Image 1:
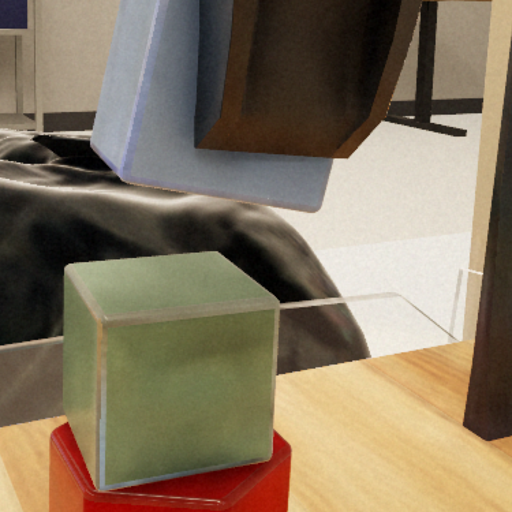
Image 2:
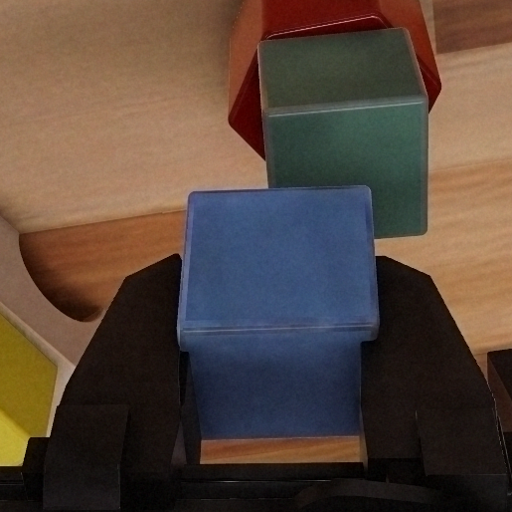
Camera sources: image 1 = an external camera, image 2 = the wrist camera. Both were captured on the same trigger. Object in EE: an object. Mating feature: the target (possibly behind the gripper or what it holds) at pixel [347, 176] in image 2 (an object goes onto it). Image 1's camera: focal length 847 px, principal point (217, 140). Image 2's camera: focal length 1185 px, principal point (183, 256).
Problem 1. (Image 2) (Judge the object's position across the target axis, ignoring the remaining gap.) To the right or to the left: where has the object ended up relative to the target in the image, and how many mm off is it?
To the left, 13.5 mm

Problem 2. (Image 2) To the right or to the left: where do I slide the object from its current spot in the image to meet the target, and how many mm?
To the right, 13.5 mm

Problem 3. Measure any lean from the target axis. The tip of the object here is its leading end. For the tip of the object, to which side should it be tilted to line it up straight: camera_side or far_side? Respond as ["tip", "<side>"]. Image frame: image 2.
["tip", "far_side"]

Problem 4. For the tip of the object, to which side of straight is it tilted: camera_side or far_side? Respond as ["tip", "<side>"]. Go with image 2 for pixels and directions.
["tip", "camera_side"]

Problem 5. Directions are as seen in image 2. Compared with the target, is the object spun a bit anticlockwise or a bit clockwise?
clockwise
